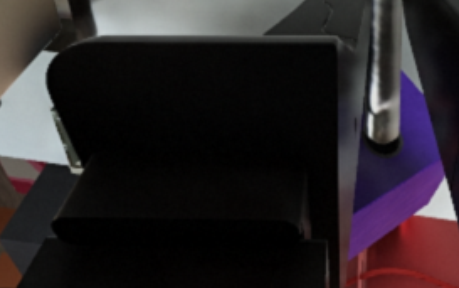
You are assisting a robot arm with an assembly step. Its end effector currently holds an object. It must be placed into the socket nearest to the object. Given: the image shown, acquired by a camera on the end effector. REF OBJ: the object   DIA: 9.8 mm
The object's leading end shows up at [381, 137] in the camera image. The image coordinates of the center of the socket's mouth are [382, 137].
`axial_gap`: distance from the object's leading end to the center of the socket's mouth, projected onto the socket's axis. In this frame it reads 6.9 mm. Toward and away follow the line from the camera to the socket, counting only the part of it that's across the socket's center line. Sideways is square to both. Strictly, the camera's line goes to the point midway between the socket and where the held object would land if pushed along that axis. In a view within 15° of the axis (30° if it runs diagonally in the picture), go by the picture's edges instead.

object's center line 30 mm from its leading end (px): [383, 38]
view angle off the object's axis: 57°
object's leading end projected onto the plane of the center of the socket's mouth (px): [376, 150]

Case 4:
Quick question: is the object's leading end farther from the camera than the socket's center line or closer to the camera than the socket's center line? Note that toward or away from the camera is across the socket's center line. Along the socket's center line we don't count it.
closer

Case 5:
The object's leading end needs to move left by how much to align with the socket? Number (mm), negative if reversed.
-0.2

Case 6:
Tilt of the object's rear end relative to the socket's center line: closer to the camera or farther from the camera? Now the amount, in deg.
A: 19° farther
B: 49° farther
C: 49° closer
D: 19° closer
A

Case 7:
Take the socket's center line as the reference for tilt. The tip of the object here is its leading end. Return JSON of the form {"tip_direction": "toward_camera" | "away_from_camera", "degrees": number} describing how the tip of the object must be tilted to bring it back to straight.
{"tip_direction": "away_from_camera", "degrees": 19}

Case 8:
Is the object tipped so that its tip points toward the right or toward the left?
Its tip points toward the right.

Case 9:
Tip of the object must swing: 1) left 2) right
1
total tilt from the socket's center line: 26°
